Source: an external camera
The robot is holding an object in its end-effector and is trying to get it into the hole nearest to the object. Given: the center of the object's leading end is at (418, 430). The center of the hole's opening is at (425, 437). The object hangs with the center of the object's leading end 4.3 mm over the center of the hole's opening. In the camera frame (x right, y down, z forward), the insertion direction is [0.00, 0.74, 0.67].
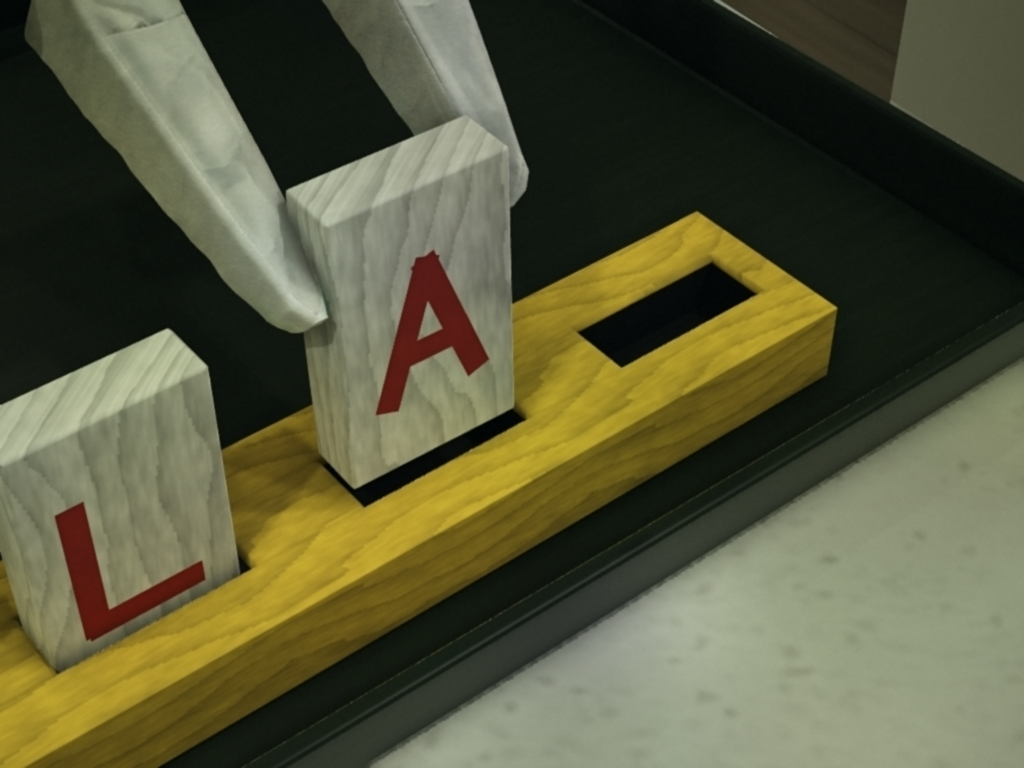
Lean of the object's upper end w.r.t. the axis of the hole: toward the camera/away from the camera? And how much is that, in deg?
0 degrees

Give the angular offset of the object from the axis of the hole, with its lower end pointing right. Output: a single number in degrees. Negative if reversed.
+1

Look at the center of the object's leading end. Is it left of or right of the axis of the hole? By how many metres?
0.0012 m left

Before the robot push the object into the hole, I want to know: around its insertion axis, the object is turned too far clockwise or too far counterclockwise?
Too far clockwise

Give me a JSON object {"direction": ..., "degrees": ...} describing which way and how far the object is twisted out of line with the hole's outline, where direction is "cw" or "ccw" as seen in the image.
{"direction": "cw", "degrees": 2}

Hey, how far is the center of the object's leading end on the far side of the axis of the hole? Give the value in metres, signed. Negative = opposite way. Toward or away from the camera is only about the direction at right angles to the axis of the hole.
-0.0027

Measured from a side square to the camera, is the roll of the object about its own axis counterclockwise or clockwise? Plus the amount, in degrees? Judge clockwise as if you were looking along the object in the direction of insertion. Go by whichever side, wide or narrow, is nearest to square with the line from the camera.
31 degrees counterclockwise

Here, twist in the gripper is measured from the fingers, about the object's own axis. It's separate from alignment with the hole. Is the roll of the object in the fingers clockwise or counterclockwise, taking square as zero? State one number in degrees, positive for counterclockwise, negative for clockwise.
0

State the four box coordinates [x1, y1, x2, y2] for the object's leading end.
[316, 373, 516, 492]

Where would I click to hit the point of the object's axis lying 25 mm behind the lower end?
(409, 321)

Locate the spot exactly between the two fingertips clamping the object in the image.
(406, 265)

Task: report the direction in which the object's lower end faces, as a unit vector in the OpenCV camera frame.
[0.02, 0.74, 0.67]

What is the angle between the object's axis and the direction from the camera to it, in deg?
47

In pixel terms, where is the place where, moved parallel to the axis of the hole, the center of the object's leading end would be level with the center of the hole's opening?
(418, 448)

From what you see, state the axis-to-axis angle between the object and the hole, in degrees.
1

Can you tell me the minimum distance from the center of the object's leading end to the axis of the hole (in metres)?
0.0029
